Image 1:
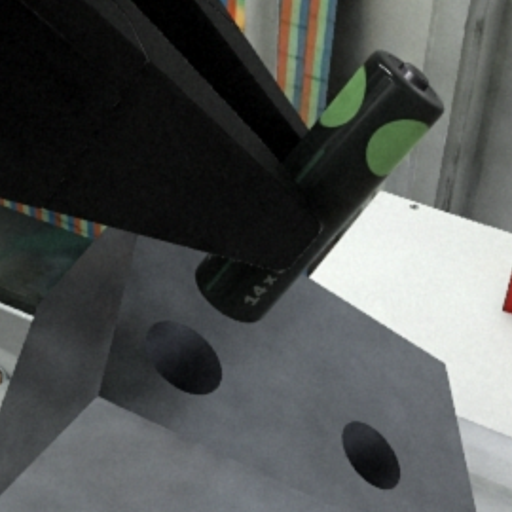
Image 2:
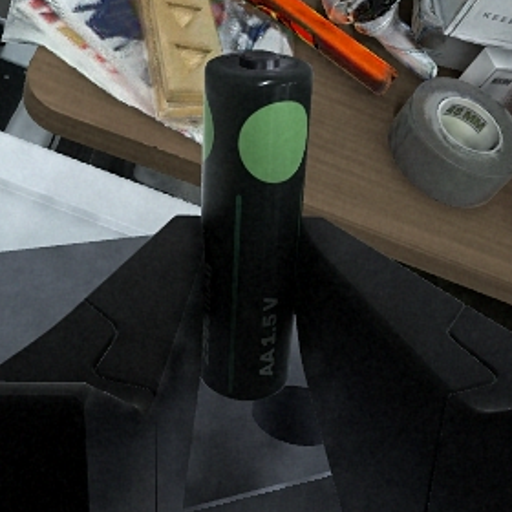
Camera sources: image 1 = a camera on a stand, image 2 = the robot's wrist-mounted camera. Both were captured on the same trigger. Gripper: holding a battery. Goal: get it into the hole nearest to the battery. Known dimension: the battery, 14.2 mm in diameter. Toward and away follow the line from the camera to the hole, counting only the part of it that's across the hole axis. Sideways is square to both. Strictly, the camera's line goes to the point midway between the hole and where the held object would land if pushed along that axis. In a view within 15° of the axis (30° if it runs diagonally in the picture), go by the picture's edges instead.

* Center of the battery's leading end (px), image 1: [228, 294]
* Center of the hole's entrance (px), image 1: [184, 357]
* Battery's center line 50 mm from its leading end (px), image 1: [414, 75]
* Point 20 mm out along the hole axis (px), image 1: [259, 283]
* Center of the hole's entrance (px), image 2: [297, 413]
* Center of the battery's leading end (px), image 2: [243, 372]
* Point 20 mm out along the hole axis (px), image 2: [310, 304]
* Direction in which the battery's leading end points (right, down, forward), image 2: [-0.01, 0.93, 0.37]
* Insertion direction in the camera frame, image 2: [-0.05, 0.95, 0.30]
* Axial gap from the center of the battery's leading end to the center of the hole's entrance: 8 mm
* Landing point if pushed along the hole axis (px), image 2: [239, 418]
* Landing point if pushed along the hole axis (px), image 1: [199, 324]

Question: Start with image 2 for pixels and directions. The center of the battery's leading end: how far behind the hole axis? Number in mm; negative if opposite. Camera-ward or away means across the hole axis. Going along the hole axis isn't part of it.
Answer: -3

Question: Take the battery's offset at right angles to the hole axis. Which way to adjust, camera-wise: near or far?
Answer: Far.

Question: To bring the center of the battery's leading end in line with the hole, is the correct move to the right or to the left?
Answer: Right

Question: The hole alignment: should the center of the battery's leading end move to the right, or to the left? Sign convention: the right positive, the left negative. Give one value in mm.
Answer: +9

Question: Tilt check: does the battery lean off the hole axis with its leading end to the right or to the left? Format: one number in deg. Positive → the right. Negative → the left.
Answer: +2

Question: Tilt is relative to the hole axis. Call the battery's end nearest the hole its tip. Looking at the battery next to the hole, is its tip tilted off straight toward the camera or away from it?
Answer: Its tip is tilted off away from the camera.

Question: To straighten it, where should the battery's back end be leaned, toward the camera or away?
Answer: It should be leaned away from the camera.
